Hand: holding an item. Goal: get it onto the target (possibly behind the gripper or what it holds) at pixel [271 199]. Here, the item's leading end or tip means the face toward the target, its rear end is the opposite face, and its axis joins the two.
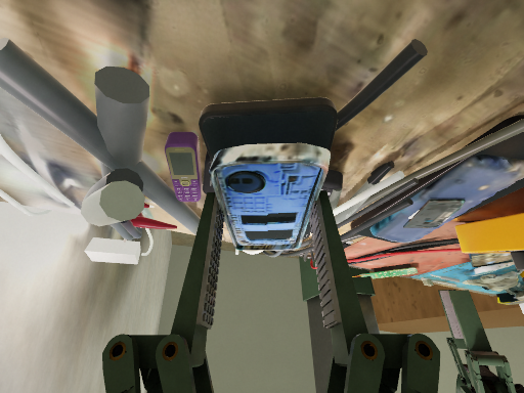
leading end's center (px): (270, 208)

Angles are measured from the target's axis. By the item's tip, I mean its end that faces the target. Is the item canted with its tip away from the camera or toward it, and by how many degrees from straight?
Tip toward the camera, 4°

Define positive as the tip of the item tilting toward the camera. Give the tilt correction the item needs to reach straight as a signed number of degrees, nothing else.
-4

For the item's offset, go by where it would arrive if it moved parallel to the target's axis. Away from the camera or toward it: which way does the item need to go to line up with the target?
away
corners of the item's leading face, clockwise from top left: (205, 144), (335, 142), (300, 240), (238, 240)
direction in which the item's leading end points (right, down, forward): [0.00, -0.86, 0.51]
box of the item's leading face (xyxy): [205, 142, 335, 240]
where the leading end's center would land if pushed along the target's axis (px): (269, 186)

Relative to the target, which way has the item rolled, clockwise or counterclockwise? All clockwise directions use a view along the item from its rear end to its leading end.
clockwise

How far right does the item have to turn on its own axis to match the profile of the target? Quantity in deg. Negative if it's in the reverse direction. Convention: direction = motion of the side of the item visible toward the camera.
-2
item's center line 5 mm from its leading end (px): (270, 215)
